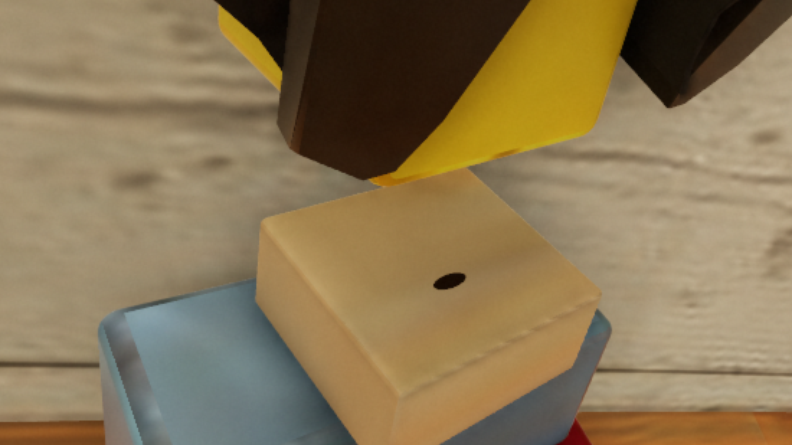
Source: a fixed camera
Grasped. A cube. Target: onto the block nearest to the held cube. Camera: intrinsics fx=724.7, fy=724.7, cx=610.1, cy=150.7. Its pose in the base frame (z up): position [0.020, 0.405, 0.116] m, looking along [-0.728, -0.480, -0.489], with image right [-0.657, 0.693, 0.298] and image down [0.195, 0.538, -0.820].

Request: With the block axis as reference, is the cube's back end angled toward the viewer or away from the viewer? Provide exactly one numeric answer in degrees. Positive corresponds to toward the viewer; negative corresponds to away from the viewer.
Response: -1
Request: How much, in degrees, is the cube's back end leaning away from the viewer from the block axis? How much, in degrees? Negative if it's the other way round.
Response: 1
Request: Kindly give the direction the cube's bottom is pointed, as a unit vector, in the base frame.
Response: [0.01, 0.01, -1.00]
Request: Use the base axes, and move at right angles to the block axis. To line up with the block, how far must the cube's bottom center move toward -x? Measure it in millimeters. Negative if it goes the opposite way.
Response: 3.4
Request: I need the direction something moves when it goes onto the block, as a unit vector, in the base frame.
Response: [0.00, 0.00, -1.00]
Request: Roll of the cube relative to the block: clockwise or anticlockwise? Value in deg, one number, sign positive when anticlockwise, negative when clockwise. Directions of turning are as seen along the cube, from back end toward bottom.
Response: 1
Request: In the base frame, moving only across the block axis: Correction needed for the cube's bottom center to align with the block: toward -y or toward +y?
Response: +y
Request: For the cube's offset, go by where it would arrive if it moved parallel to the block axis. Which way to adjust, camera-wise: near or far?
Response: Near.
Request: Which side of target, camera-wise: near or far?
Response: Far.
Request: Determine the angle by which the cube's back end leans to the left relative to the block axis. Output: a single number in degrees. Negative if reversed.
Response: 0
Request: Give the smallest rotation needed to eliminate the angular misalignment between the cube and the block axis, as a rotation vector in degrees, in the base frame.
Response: [-1, 1, 0]
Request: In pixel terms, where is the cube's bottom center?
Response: [413, 90]
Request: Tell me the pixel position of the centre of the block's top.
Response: [439, 255]
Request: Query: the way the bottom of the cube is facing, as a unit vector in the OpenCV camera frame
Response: [-0.30, 0.83, 0.48]
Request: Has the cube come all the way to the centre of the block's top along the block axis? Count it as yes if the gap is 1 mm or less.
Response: No
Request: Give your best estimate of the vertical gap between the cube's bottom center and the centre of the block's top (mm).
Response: 19.8
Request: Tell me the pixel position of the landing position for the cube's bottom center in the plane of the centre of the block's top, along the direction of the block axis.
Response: [386, 231]
